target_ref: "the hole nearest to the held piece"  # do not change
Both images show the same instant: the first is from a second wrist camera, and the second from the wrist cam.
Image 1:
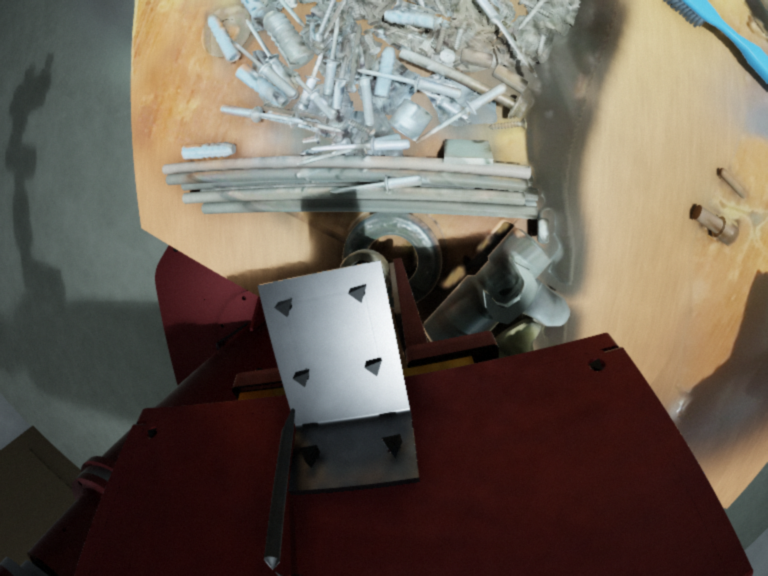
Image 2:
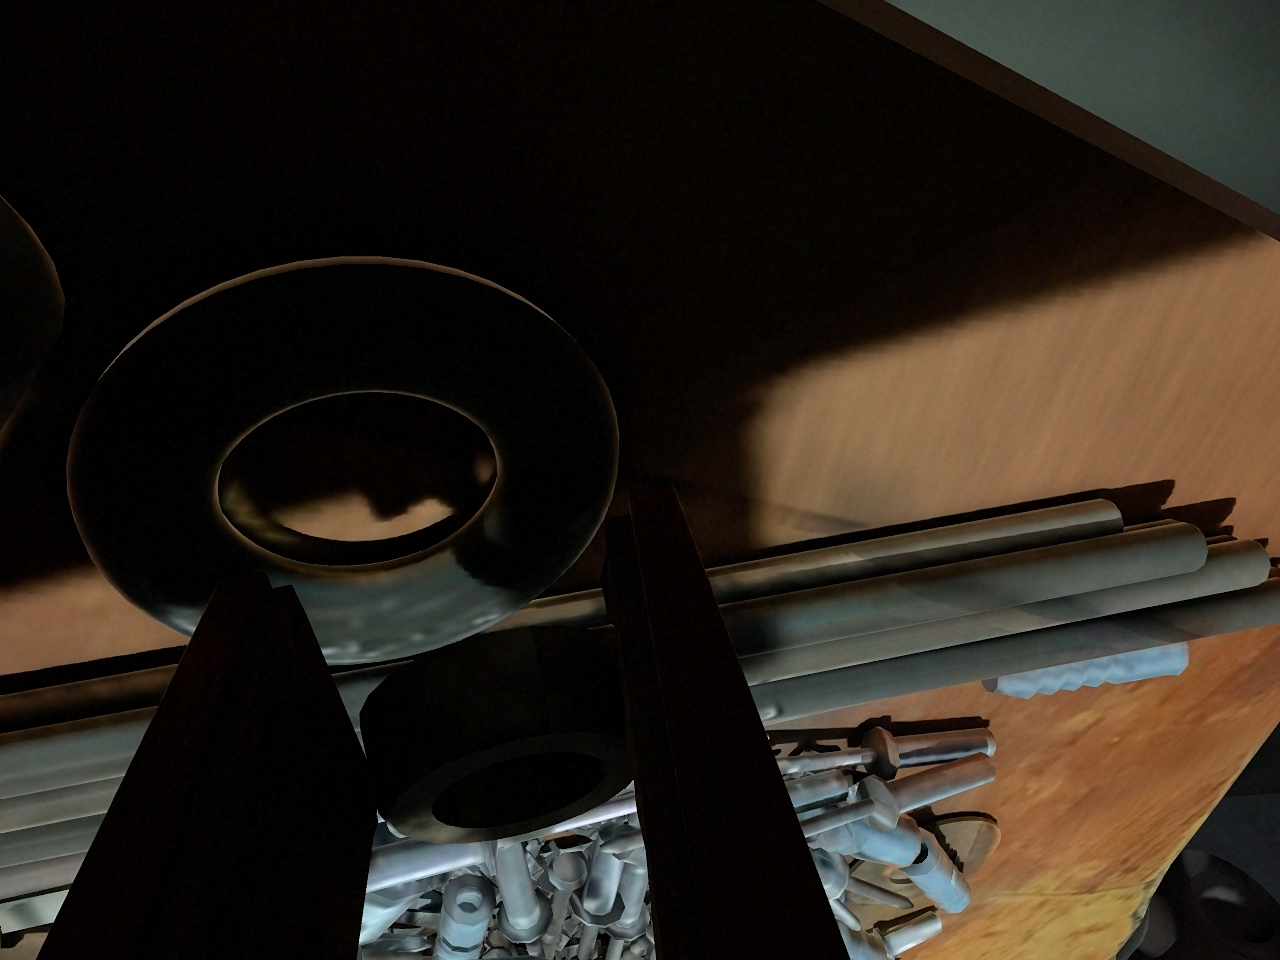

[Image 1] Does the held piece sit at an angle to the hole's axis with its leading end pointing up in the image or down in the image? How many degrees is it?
8.4° down
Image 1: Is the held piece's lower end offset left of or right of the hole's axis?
Left
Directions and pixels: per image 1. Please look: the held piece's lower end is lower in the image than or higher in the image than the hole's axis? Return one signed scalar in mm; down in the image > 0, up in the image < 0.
0.6
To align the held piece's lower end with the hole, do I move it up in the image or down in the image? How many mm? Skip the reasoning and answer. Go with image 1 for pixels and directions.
0.6 mm up
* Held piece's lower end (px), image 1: [365, 274]
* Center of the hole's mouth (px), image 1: [390, 262]
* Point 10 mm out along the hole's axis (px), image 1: [388, 267]
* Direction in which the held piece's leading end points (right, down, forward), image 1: [0.14, -0.14, 0.98]
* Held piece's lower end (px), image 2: [499, 697]
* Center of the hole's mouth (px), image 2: [367, 521]
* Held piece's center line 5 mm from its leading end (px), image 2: [511, 753]
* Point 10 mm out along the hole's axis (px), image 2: [377, 602]
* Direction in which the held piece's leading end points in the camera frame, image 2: [-0.26, -0.79, 0.55]
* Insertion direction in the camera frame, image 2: [-0.26, -0.70, 0.67]
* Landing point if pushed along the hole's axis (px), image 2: [458, 503]
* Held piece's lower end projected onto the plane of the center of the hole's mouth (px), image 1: [373, 263]
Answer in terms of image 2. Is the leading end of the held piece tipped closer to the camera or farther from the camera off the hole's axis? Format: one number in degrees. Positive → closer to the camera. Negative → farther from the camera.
8.4
